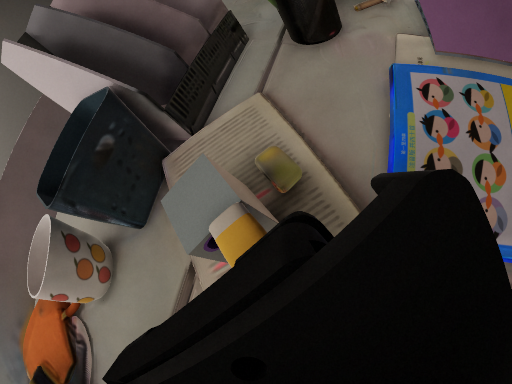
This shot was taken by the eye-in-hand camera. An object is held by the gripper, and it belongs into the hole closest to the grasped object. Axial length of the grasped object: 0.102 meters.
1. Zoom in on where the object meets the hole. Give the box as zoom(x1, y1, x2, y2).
zoom(170, 150, 290, 270)
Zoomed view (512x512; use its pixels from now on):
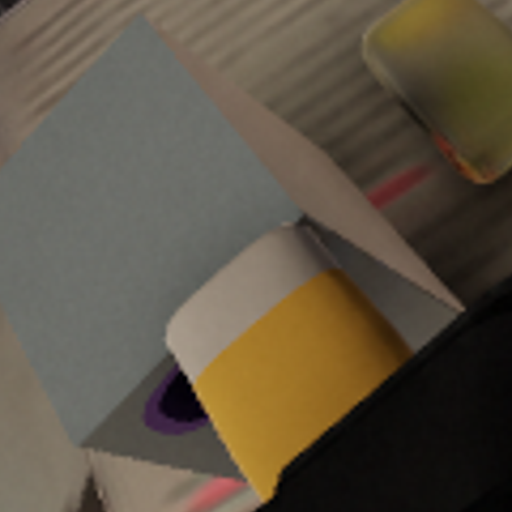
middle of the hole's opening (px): (244, 351)
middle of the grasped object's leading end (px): (232, 278)
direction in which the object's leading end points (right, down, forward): [-0.57, -0.71, 0.40]
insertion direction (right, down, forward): [-0.55, -0.61, 0.57]
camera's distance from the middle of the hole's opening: 16.1 cm
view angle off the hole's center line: 59°
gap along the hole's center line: 1.4 mm
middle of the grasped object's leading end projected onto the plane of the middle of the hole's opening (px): (228, 271)
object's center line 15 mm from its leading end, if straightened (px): (288, 355)

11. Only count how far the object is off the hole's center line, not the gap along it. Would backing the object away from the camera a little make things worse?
No

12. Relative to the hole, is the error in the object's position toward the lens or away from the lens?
Toward the lens

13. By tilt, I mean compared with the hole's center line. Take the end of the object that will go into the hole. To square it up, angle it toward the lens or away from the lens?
Away from the lens

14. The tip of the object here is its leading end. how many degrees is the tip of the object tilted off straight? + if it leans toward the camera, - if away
+11°
